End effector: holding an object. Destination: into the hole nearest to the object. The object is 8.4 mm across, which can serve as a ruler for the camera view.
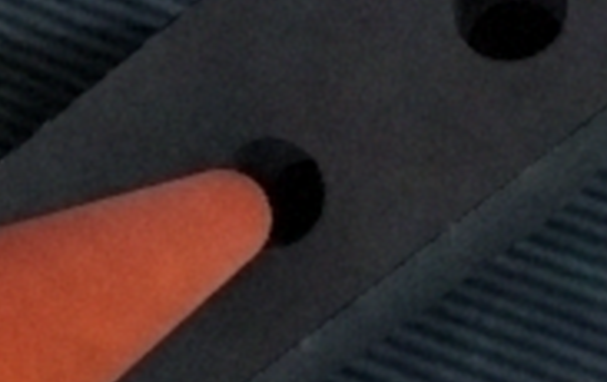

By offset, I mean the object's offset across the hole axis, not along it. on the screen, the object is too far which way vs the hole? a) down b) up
a

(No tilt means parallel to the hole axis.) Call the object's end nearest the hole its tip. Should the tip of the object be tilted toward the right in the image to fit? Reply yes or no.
yes

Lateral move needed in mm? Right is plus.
3.4 mm

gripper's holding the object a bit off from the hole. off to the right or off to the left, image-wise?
to the left

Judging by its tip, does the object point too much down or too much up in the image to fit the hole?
up
